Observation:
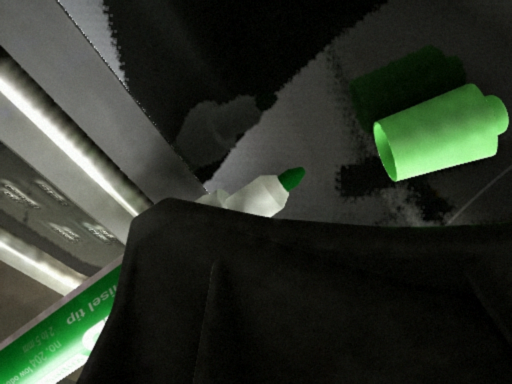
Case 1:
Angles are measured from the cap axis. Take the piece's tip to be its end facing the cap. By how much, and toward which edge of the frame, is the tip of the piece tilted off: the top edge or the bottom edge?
16.2° toward the top edge

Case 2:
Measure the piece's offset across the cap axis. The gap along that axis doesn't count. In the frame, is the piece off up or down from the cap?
up

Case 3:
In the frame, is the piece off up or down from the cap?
up

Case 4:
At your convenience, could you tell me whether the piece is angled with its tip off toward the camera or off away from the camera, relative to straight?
Toward

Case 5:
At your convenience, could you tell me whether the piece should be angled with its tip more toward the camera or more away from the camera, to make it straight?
Away

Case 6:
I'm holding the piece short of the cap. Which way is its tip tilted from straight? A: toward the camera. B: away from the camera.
A

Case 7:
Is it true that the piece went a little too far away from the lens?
No
